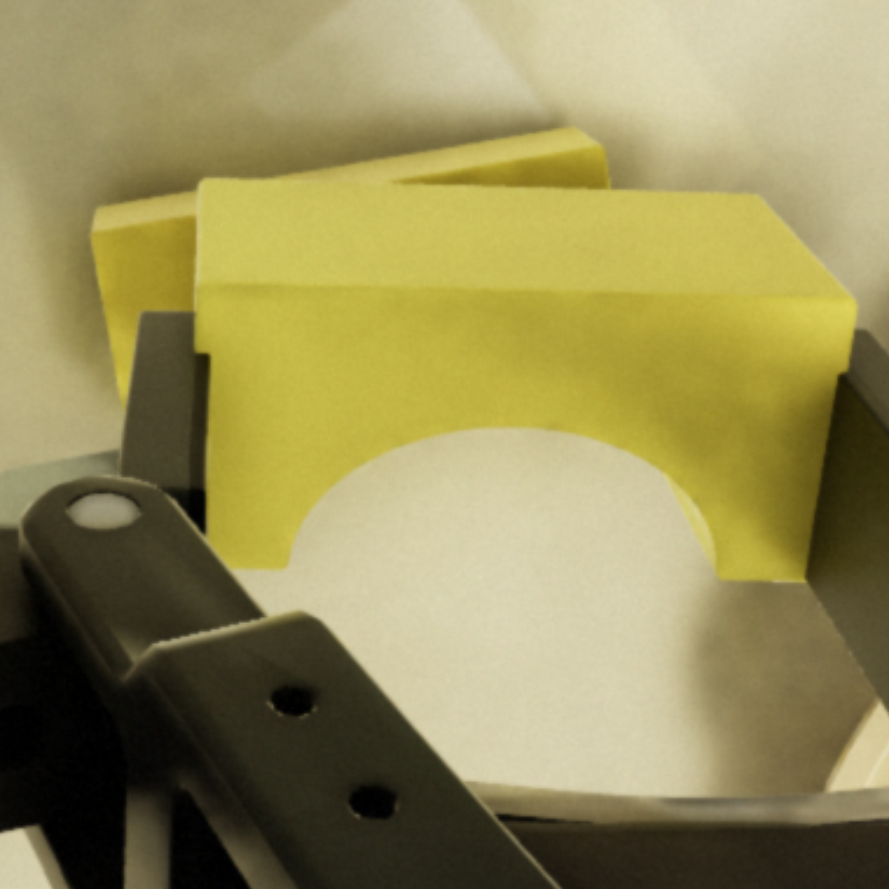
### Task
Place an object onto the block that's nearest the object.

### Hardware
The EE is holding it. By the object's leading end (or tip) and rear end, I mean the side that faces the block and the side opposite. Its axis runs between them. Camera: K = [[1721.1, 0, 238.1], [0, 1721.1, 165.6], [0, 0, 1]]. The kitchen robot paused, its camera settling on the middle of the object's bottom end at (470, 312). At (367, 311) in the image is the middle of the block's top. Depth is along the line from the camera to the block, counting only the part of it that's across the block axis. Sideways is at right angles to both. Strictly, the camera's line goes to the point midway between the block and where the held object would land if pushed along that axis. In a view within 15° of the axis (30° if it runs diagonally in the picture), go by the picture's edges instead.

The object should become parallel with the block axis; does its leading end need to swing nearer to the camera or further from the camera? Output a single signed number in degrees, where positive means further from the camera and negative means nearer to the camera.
6
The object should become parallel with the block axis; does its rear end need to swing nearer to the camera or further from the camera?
Nearer
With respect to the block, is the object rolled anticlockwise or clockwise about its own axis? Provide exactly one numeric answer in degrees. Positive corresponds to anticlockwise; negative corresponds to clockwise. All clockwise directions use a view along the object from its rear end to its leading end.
-11
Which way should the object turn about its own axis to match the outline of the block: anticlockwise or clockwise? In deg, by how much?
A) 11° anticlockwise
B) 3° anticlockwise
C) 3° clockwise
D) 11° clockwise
A
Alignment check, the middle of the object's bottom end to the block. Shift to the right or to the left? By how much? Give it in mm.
10 mm left
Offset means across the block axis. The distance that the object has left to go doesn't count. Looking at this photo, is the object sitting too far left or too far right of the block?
It's sitting too far right.
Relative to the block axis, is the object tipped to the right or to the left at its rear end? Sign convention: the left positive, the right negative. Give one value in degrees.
5
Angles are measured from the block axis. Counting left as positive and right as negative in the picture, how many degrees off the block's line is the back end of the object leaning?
5°
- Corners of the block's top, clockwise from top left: (86, 231), (608, 142), (639, 389), (132, 477)
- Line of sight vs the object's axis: 25°
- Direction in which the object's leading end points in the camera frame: [-0.02, -0.31, 0.95]
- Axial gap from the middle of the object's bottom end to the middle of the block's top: 12 mm
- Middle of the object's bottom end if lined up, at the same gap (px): (379, 341)
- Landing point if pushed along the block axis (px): (452, 284)
